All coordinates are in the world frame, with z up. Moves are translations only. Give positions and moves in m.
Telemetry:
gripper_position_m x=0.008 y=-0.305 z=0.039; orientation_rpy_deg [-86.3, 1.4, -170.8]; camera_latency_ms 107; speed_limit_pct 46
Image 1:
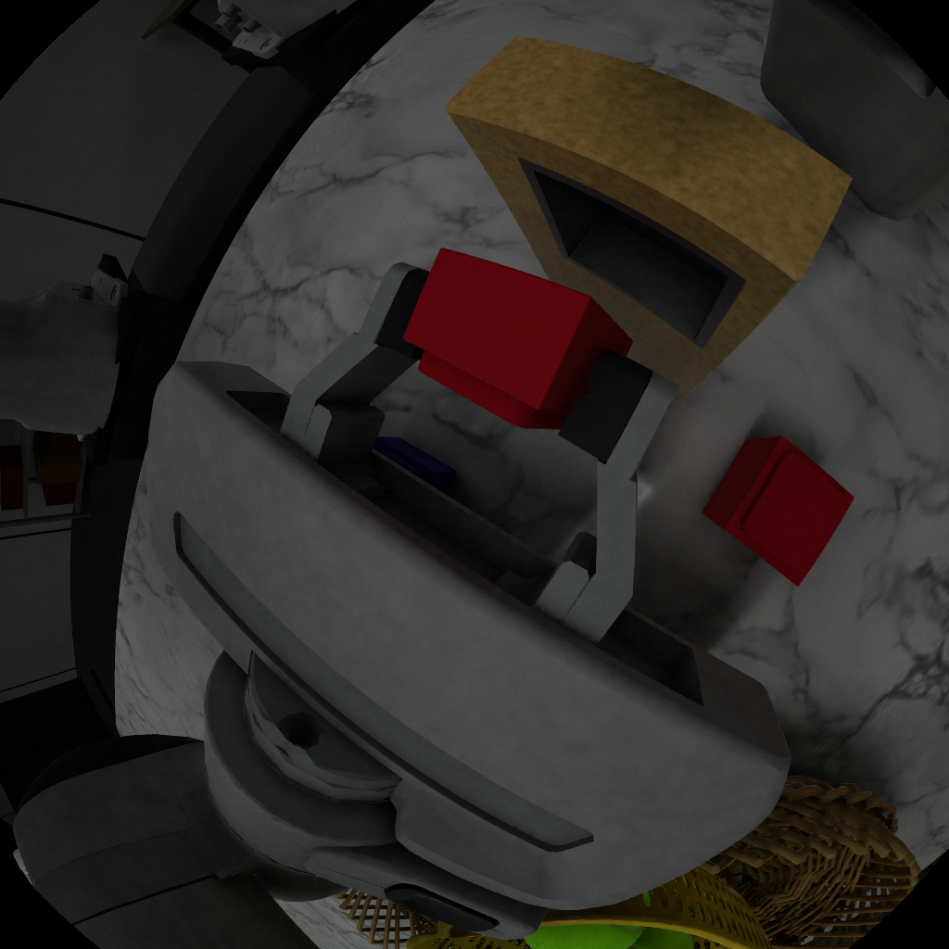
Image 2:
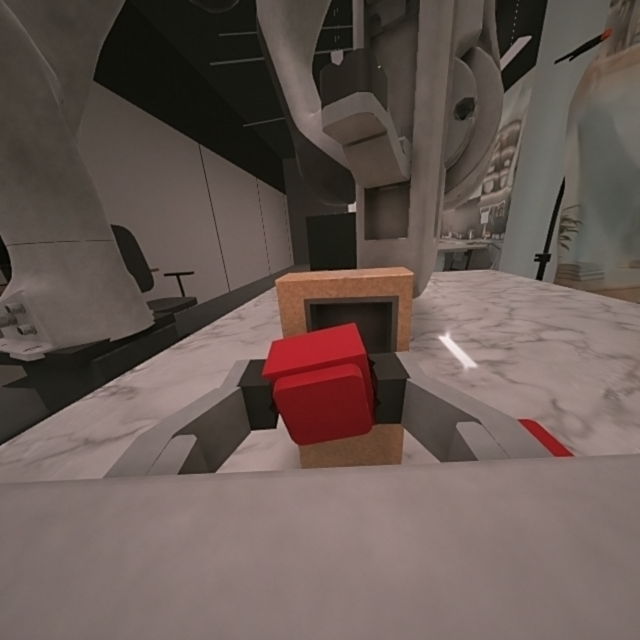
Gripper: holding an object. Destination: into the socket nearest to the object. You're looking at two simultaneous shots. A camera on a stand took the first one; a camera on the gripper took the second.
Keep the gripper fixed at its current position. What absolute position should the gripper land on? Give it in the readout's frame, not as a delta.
x=0.008 y=-0.305 z=0.039
